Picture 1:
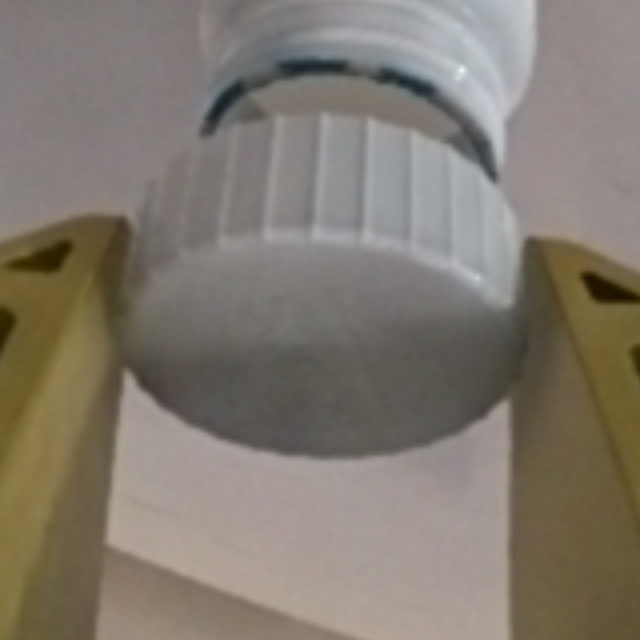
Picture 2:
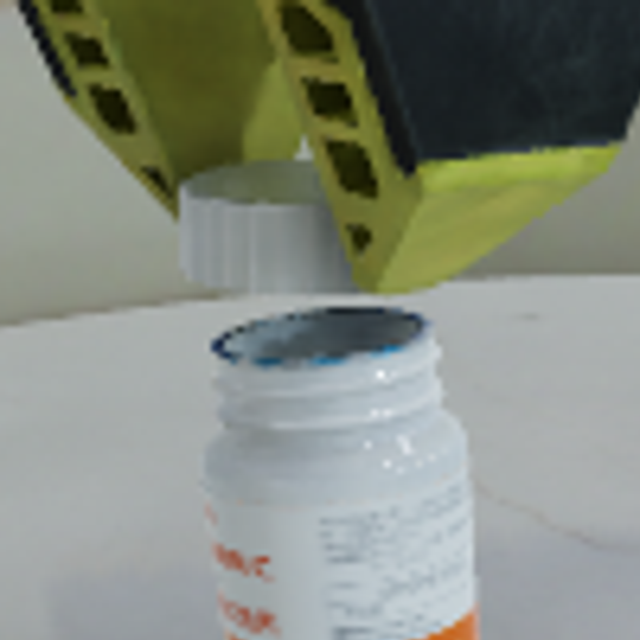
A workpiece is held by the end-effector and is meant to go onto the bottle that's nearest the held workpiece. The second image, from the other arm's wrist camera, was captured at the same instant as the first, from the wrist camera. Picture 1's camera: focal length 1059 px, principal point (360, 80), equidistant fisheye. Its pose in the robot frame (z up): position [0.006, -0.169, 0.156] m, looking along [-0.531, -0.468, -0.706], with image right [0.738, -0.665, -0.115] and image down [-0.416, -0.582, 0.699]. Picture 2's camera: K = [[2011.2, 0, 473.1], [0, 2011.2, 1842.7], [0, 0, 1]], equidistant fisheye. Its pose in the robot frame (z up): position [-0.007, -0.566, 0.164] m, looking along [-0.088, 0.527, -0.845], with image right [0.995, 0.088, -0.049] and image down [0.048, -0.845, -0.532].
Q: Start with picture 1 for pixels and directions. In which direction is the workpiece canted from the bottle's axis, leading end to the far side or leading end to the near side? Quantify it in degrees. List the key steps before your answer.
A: Leading end at (326, 251)
10 mm back along its center line: (321, 325)
If it were straight, that would be at (313, 328)
The difference has a component of 3.4 px to the near side
At about 5.0 px/mm, that's 3.4 / 5.0 = 0.7 mm
Its tail end leans asin(0.7 / 10) = 4° that way, so its leading end points to the far side
So: 4° to the far side
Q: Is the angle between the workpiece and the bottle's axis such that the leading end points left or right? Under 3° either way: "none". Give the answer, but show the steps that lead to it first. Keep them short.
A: Leading end at (326, 251)
10 mm back along its center line: (321, 325)
If it were straight, that would be at (313, 328)
The difference has a component of 7.7 px right
At about 9.7 px/mm, that's 7.7 / 9.7 = 0.8 mm
Its tail end leans asin(0.8 / 10) = 5° that way, so its leading end points left
So: Left
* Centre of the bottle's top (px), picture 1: (344, 172)
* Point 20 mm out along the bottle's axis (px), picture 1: (321, 316)
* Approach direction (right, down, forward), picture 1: [0.11, -0.70, 0.71]
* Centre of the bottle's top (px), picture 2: (321, 332)
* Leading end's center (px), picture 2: (314, 265)
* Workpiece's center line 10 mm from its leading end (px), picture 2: (315, 209)
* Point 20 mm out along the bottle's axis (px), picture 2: (311, 220)
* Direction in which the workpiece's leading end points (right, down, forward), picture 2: [-0.05, 0.51, 0.86]
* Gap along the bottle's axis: 11.7 mm
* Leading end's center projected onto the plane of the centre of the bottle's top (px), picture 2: (320, 331)
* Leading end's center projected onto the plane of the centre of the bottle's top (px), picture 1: (339, 170)
